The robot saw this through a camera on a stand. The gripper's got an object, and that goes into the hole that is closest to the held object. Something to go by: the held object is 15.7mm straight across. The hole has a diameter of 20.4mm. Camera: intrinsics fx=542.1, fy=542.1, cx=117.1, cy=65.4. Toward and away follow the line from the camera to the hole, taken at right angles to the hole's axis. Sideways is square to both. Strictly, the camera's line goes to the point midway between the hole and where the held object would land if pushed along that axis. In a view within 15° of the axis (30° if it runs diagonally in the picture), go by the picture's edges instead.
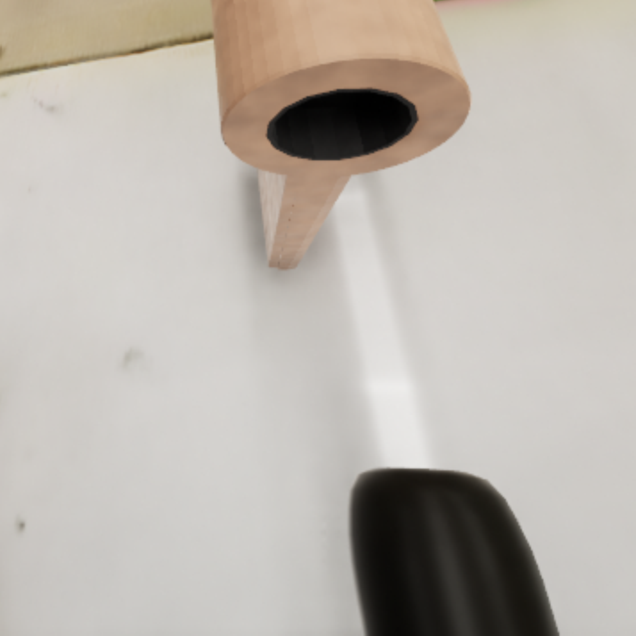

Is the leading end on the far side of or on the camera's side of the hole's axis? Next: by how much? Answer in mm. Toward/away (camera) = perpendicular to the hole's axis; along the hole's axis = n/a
Camera's side, 7 mm

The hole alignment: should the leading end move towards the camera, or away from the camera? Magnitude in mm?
Away, 7 mm
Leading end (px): (419, 470)
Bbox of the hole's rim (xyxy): [271, 91, 412, 158]
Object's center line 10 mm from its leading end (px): (451, 610)
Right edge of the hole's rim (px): (412, 116)
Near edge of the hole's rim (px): (331, 93)
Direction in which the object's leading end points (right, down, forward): [0.06, -0.78, 0.62]
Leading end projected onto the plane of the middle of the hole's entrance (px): (336, 106)
